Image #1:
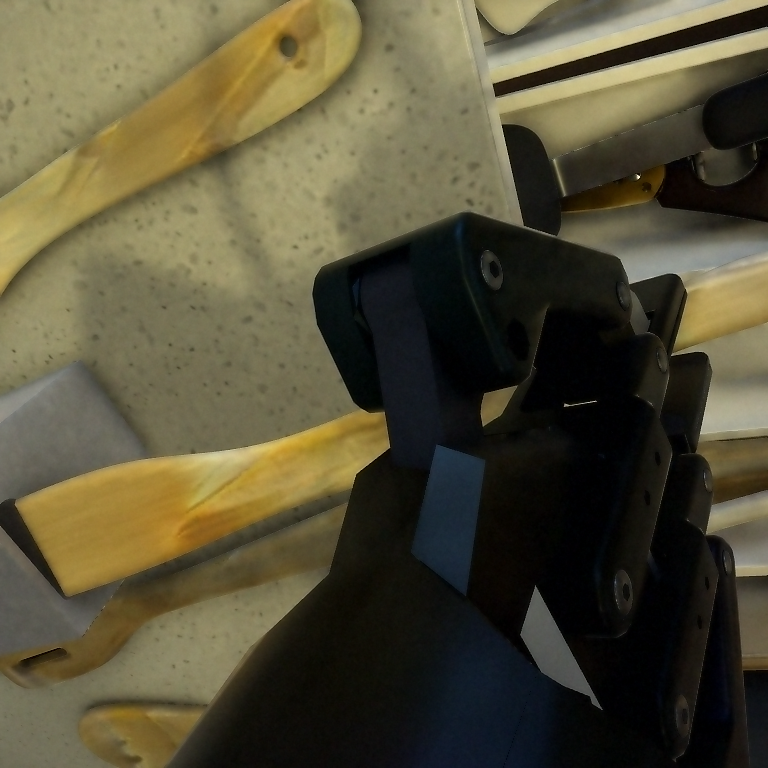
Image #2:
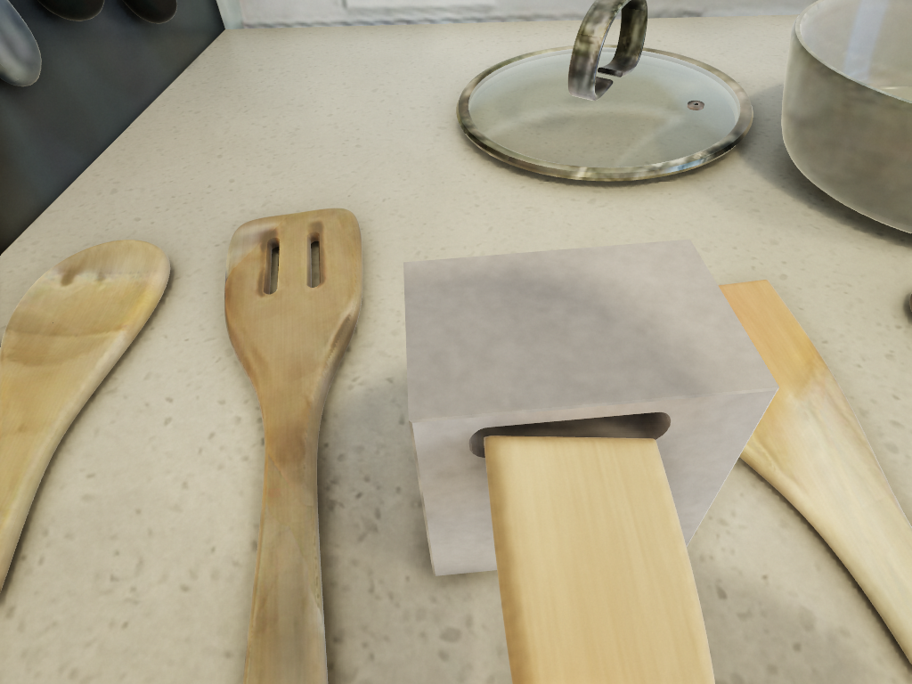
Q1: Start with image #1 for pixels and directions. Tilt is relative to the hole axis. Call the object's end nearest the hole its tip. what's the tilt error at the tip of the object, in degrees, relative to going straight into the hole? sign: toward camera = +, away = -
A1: +7°
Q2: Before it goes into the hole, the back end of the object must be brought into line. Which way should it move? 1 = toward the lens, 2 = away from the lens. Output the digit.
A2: 1
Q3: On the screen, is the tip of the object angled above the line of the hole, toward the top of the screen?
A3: No
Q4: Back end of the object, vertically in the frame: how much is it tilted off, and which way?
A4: 4°, up
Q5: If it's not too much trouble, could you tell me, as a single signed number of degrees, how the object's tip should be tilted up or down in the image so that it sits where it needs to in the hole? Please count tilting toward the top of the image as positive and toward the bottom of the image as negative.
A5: +4°
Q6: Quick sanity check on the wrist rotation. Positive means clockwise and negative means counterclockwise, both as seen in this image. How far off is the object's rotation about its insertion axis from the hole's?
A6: 13°
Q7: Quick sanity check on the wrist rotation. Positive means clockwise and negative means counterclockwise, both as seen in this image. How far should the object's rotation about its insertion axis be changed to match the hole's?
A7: -13°
